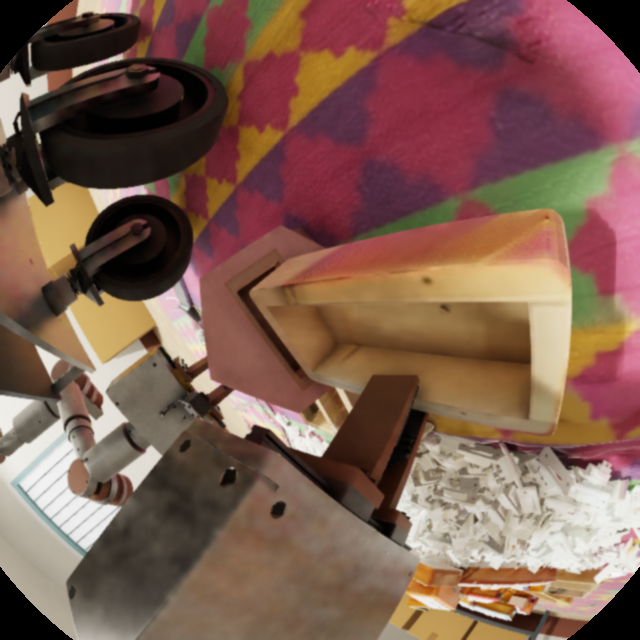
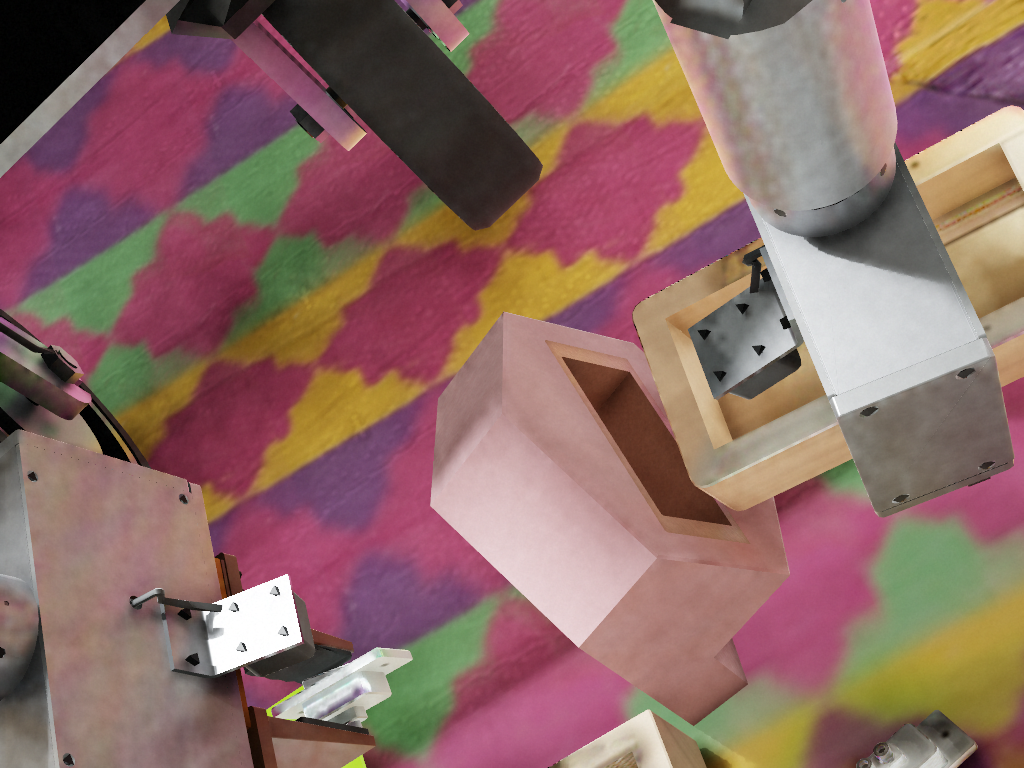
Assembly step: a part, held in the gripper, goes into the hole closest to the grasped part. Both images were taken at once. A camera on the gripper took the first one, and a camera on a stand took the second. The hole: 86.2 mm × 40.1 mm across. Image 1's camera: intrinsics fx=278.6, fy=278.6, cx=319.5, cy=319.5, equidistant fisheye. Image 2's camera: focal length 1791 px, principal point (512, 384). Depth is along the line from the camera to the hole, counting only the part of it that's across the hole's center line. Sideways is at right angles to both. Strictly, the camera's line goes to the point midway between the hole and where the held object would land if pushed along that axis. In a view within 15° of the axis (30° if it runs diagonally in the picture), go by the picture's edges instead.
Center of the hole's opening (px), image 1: (289, 320)
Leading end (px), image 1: (297, 322)
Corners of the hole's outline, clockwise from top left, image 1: (234, 290), (278, 260), (339, 349), (300, 379)
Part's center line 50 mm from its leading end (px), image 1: (348, 325)
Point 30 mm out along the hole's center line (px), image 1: (296, 322)
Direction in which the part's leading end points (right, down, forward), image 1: [-0.63, -0.03, 0.77]
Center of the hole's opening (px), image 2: (645, 439)
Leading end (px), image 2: (679, 411)
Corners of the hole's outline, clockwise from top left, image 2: (560, 356), (629, 371), (732, 525), (662, 515)
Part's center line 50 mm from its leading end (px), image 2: (794, 352)
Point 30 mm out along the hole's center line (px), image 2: (690, 384)
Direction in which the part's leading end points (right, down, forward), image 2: [-0.84, 0.44, 0.32]
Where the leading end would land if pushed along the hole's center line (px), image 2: (651, 444)
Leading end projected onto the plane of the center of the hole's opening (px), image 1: (292, 322)
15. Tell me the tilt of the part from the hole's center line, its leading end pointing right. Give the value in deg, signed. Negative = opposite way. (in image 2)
-22
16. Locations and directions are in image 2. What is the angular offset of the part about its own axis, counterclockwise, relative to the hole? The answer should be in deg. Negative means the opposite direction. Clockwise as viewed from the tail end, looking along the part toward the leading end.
3
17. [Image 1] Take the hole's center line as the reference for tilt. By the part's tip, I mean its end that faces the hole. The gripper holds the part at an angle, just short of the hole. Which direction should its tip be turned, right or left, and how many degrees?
Right, 23 degrees
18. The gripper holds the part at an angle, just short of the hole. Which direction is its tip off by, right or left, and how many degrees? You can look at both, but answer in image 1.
Left, 23 degrees
